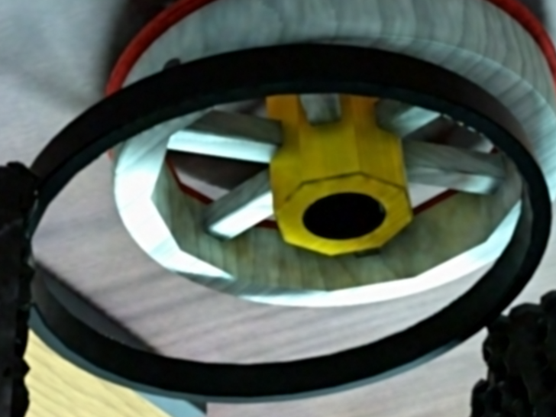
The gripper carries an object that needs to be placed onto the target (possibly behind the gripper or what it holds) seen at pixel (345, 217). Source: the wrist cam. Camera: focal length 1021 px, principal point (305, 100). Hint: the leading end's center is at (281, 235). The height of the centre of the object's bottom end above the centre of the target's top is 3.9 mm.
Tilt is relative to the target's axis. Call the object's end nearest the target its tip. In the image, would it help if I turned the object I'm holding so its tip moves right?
Yes

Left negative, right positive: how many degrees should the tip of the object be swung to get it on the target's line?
4°

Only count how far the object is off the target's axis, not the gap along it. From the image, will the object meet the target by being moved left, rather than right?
No

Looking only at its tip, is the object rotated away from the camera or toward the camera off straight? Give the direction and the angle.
Away from the camera, 3°

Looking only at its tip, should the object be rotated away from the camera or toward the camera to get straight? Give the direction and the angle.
Toward the camera, 3°

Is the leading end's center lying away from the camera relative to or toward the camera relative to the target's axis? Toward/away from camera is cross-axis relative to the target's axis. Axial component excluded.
Toward

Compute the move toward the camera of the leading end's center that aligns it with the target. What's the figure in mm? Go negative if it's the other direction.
-2.6

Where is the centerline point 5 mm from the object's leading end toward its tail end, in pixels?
(285, 265)

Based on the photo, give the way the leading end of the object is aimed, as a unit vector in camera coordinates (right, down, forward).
[-0.12, -0.71, 0.69]

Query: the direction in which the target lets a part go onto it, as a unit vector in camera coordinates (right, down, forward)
[-0.06, -0.75, 0.66]

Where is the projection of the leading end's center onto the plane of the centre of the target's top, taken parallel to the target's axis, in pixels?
(280, 212)
